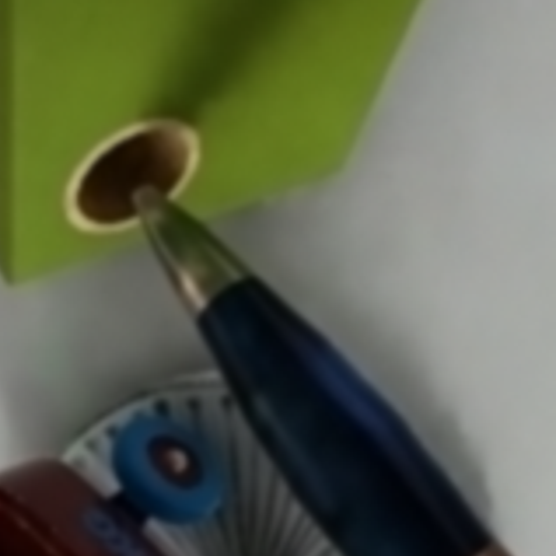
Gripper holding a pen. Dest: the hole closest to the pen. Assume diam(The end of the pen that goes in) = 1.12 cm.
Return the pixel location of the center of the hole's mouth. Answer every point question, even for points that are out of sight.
(134, 178)

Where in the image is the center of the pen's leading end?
(142, 194)

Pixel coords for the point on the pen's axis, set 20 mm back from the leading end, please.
(261, 346)

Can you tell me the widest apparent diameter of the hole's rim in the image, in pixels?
127

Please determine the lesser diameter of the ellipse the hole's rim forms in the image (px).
73

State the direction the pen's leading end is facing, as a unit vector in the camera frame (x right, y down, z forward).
[-0.60, -0.73, 0.32]

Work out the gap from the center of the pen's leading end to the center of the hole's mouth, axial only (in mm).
3.0

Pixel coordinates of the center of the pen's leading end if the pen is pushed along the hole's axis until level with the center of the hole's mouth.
(127, 172)

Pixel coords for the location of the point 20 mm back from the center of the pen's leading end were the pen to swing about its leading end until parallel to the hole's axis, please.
(257, 349)
